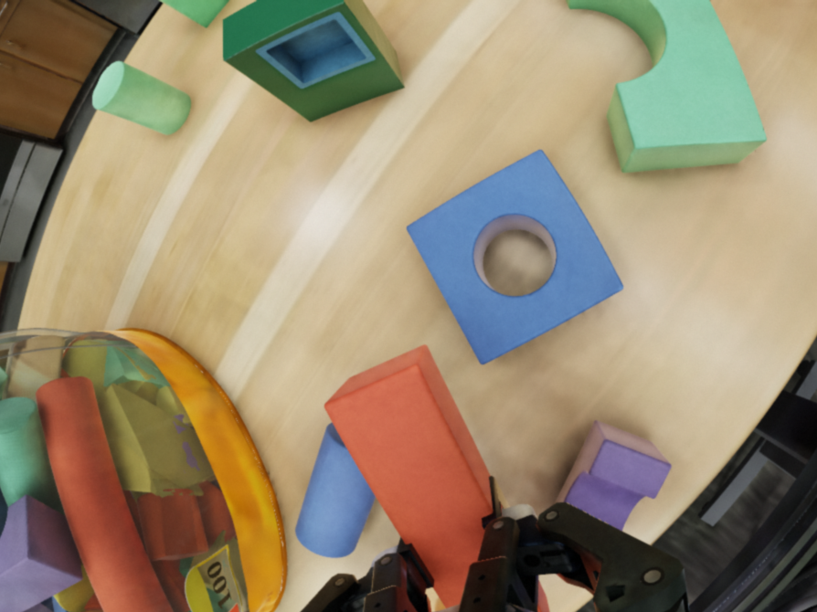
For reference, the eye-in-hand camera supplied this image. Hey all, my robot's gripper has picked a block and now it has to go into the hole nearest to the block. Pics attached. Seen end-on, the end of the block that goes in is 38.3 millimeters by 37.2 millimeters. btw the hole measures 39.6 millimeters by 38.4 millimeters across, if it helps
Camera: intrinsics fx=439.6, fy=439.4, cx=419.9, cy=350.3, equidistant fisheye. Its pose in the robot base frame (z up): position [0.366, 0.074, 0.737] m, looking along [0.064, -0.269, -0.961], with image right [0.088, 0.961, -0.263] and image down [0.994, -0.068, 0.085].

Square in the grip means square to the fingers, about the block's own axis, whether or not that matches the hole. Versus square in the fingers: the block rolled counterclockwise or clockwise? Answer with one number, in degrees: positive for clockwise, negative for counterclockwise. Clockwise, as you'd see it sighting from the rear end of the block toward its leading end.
+1
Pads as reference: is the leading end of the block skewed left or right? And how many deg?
0°
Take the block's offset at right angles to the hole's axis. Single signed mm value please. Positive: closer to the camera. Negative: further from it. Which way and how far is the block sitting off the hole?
22.4
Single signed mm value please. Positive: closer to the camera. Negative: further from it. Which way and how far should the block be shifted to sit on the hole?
-22.4
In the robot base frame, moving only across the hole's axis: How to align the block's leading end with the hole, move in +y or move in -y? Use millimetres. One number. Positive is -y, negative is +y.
+9.5
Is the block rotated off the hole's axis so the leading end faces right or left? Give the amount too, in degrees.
left, 15°
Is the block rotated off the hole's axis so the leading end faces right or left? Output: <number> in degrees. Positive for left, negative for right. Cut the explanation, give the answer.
+15
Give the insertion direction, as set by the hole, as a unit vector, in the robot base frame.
[-0.99, -0.11, 0.00]
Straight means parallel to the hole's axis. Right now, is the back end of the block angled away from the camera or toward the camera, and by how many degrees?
Away from the camera, 5 degrees
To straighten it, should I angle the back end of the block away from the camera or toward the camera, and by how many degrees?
Toward the camera, 5 degrees
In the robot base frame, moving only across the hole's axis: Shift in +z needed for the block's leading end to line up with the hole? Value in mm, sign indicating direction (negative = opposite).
-20.2
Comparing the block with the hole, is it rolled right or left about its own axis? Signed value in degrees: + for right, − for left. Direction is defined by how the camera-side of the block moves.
+8
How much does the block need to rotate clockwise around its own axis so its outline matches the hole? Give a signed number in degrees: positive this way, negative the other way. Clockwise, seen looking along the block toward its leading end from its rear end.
-8
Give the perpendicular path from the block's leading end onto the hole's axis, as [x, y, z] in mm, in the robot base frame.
[1.1, -9.5, -20.2]
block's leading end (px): (377,371)
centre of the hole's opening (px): (317,53)
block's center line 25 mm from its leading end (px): (406,428)
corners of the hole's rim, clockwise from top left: (264,51), (335,18), (367,58), (303,83)
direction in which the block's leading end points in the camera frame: [-0.43, -0.89, -0.14]
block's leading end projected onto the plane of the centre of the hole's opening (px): (316,26)
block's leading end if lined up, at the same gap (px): (374,368)
